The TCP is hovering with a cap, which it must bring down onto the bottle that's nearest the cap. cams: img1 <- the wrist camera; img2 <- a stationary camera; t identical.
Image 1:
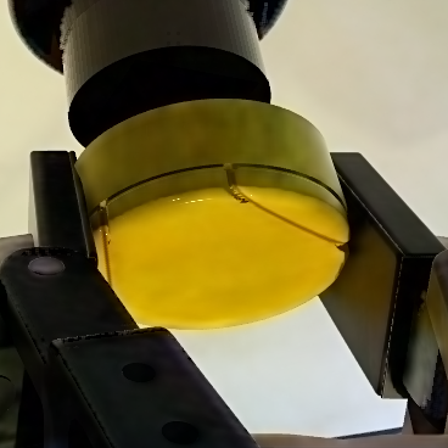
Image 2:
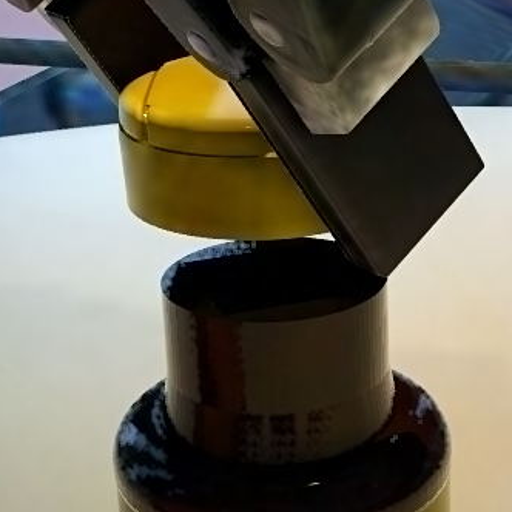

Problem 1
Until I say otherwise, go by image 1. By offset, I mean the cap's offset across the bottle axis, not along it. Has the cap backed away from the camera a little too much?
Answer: Yes
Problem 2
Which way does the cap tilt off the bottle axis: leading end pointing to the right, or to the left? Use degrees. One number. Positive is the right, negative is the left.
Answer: 0.5
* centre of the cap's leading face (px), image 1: [197, 176]
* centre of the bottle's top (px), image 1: [168, 110]
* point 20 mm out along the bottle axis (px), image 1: [186, 218]
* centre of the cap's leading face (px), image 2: [265, 190]
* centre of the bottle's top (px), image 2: [273, 276]
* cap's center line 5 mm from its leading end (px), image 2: [263, 156]
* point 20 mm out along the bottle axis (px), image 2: [267, 141]
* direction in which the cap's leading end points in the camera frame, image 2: [0.05, 0.96, 0.27]
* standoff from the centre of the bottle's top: 1.2 cm
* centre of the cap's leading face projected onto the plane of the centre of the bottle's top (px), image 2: [269, 267]
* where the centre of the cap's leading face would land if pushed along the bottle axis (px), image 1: [186, 115]
